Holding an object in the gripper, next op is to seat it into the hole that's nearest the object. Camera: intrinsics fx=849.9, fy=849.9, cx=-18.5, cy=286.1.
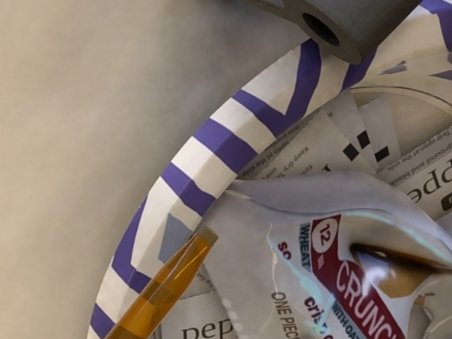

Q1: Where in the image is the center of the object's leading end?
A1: (211, 231)
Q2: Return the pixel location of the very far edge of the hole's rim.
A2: (317, 34)
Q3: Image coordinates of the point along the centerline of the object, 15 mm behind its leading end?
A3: (155, 301)
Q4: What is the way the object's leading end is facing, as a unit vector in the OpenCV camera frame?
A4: [0.62, -0.78, 0.00]
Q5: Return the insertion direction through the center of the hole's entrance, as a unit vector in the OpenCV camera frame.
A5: [0.66, -0.72, -0.21]
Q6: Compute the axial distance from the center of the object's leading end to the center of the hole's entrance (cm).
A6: 3.46
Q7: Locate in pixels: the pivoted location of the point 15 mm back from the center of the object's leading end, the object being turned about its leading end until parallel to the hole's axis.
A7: (148, 295)
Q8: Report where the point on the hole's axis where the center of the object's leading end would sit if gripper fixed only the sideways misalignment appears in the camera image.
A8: (167, 190)
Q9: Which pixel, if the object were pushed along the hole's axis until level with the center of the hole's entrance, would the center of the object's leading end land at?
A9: (369, 71)
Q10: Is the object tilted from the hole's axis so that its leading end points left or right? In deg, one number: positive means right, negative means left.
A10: -5
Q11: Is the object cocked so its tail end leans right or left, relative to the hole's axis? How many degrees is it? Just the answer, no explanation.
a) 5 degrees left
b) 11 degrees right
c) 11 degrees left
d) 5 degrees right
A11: d
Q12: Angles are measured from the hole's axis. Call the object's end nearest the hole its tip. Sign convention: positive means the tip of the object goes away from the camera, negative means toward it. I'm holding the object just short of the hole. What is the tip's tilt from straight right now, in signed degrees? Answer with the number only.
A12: 12
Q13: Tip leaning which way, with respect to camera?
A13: Away from the camera.
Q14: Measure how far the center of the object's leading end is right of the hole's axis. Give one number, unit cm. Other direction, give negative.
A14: 1.00
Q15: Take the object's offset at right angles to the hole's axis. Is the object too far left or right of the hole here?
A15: right
